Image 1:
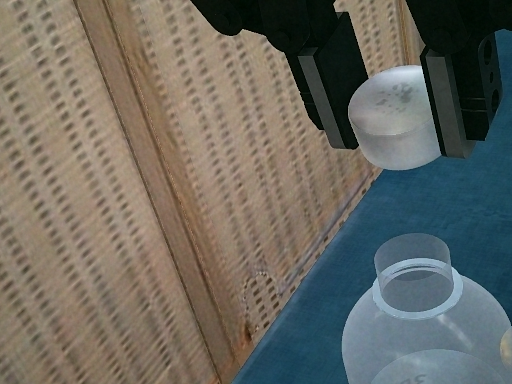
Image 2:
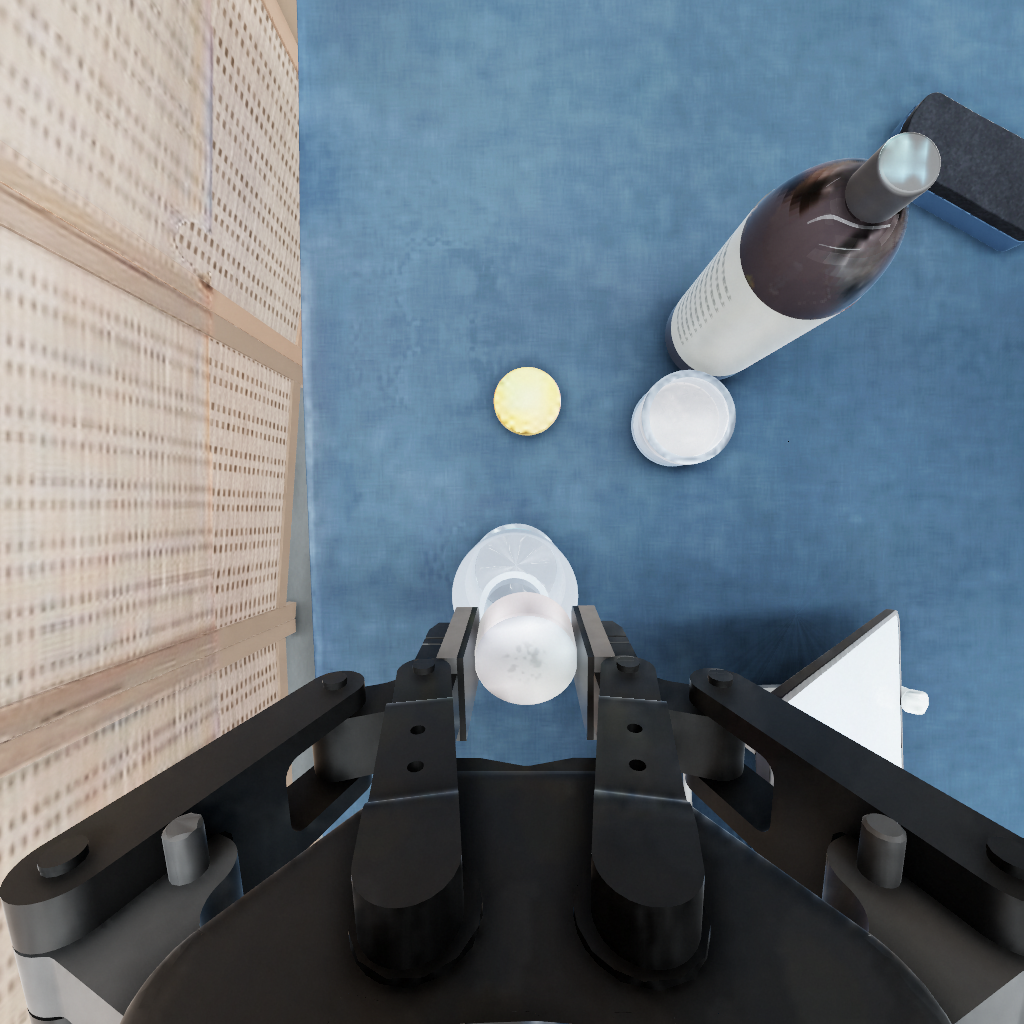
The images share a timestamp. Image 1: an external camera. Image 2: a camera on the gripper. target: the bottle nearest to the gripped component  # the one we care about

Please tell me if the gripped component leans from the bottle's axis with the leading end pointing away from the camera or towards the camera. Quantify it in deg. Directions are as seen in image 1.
away, 13°
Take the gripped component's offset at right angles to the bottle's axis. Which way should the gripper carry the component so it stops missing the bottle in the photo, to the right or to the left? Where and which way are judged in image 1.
It should carry it to the left.
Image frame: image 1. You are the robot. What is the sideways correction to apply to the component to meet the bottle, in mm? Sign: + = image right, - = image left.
-5.0 mm
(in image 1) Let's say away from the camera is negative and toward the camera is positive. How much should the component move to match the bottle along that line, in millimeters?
+1.5 mm
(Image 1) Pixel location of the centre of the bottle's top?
[416, 286]
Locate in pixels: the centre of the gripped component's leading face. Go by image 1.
[408, 133]
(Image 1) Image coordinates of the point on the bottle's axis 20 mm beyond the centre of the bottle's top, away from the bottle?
[409, 241]
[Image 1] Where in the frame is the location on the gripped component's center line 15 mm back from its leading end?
[396, 98]
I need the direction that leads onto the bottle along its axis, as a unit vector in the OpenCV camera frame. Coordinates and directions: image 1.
[0.24, 0.82, 0.53]
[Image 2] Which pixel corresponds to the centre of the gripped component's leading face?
[525, 635]
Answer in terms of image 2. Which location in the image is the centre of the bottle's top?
[514, 606]
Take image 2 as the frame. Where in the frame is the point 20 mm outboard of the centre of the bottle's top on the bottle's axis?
[514, 617]
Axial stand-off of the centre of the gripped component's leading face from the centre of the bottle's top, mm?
59.9 mm
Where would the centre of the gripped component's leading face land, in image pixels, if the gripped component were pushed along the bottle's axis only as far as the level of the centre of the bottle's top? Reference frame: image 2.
[523, 598]
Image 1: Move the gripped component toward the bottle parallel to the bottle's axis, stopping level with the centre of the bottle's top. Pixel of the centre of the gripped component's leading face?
[430, 281]
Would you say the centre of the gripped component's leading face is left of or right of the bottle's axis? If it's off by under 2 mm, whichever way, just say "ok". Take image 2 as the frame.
right
